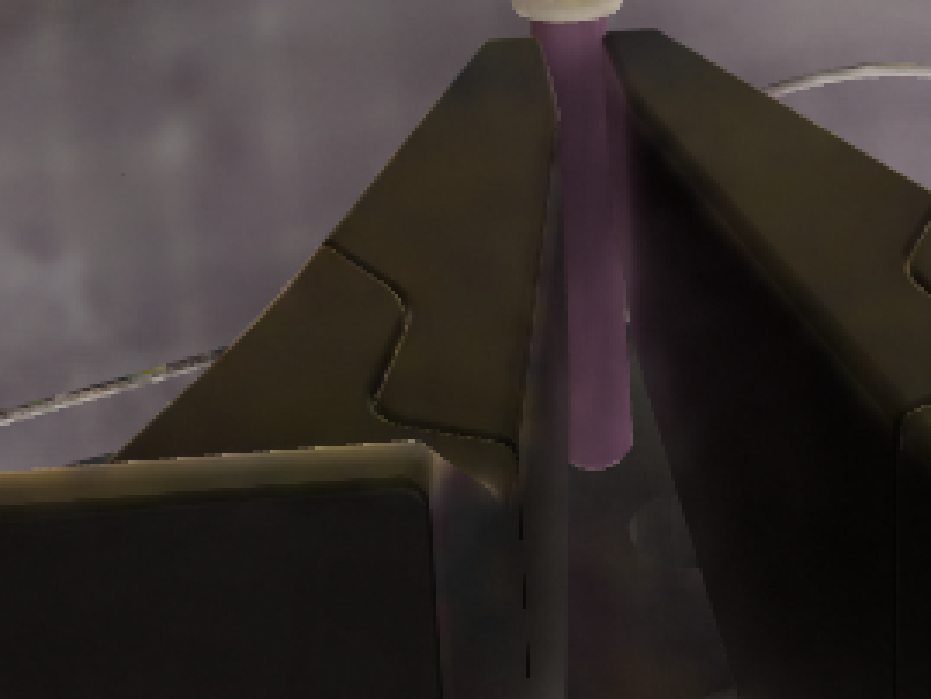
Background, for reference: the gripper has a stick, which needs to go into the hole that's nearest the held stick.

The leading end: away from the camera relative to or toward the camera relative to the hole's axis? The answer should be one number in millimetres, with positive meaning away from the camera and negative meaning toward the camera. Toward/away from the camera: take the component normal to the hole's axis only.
2
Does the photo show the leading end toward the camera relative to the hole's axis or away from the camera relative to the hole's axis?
away
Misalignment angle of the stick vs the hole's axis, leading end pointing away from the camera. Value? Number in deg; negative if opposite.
0.8
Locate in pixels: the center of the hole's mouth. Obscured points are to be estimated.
(690, 529)
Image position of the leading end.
(594, 453)
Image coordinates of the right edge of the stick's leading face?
(633, 452)
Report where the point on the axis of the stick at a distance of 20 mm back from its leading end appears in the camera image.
(577, 168)
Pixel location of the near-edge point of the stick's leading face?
(594, 476)
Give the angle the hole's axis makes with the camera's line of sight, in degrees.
59.6
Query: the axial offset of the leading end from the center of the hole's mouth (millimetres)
4
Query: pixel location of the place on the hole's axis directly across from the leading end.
(686, 468)
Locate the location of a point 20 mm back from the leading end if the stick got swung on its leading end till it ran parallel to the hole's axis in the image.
(577, 167)
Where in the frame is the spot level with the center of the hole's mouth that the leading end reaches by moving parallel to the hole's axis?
(597, 512)
